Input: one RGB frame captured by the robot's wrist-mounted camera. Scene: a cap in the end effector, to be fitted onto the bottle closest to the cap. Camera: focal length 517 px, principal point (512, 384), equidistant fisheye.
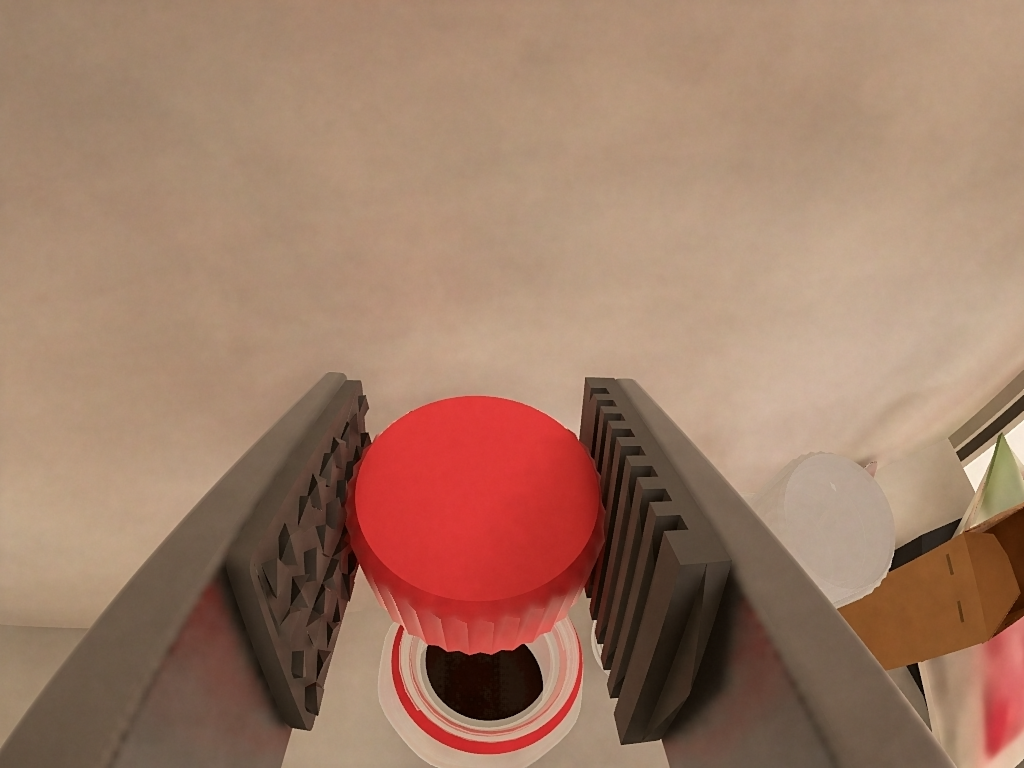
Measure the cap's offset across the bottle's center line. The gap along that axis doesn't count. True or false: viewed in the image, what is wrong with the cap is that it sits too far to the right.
False
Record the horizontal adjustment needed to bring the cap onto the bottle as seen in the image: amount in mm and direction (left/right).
2.3 mm right
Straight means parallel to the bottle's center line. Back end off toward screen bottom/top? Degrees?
Toward screen top, 9°
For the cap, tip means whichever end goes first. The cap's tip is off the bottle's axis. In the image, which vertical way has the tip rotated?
Down
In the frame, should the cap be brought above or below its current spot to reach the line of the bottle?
Below
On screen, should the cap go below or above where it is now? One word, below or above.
below
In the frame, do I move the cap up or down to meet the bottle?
down
